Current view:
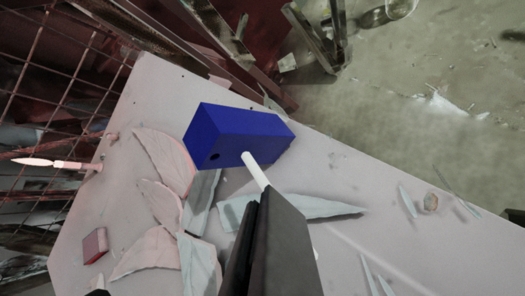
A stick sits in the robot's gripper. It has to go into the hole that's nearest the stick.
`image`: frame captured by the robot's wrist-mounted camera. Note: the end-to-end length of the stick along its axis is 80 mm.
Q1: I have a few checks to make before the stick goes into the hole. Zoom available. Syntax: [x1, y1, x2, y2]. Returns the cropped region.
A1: [170, 100, 270, 200]
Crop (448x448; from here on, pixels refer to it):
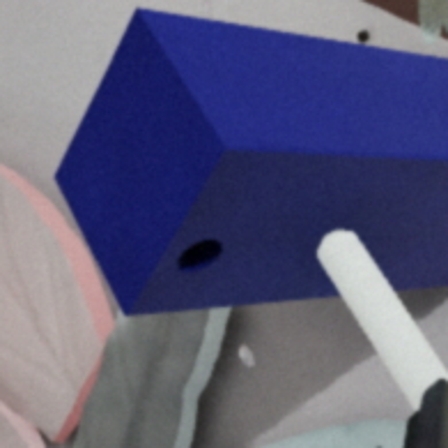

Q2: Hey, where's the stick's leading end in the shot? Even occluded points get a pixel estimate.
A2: (332, 239)

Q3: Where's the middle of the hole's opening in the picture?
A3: (200, 255)

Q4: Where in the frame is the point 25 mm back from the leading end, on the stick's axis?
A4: (413, 363)

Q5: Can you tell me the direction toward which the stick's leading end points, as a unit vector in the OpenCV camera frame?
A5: [-0.51, -0.72, 0.47]

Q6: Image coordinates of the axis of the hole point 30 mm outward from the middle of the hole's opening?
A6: (285, 404)

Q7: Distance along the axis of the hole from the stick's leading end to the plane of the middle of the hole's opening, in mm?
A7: 11.5 mm

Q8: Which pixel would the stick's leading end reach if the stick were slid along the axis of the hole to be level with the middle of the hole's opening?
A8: (298, 187)

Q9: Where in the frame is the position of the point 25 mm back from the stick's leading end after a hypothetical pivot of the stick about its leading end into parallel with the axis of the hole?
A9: (414, 363)

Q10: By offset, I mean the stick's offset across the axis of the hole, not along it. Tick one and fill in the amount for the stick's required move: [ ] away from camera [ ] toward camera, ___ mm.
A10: Away from camera, 2.2 mm

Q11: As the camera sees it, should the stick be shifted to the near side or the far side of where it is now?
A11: the far side

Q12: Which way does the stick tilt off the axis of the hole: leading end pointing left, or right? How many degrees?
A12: Right, 1 degree
